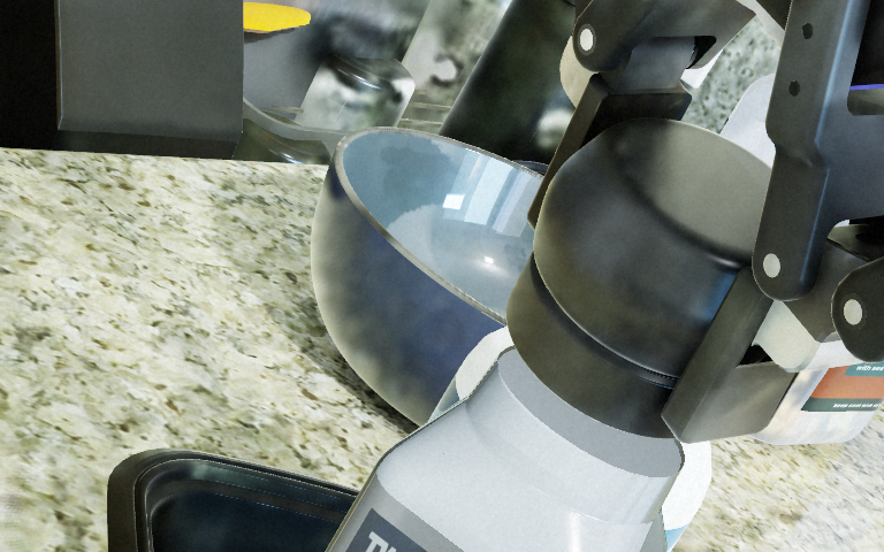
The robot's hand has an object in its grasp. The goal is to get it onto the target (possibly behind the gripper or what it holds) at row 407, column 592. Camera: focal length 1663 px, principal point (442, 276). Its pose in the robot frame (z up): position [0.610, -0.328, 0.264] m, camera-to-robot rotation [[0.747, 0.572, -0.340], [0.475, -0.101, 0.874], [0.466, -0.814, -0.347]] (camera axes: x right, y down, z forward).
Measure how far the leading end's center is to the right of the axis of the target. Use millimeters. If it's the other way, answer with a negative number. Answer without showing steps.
-1.9
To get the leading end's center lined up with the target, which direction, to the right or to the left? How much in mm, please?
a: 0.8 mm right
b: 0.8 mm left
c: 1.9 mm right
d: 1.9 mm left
c
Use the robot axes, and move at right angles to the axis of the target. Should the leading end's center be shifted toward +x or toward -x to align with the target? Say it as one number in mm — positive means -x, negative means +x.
-3.2
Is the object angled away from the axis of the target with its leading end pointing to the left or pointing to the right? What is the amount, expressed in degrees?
1° right
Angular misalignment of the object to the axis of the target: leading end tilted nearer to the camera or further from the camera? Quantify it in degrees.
15° further
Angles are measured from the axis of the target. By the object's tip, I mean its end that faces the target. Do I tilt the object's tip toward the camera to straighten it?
Yes.
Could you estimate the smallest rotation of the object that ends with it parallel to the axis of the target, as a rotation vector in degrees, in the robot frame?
[-15, -2, 0]
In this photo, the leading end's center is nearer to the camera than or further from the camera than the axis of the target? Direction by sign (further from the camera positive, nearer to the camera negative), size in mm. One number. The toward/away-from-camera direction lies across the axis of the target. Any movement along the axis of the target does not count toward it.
5.7
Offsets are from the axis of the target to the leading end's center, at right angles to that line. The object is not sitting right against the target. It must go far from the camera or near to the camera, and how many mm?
Near to the camera, by 5.7 mm.
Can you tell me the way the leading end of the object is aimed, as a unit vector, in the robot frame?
[-0.04, 0.26, -0.97]
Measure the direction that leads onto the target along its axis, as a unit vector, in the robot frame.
[0.00, 0.00, -1.00]
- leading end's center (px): (616, 352)
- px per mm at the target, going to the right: 5.2
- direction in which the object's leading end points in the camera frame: [-0.36, 0.74, 0.57]
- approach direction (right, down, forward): [-0.47, 0.81, 0.35]
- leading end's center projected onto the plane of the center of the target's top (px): (590, 393)
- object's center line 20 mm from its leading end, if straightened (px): (668, 268)
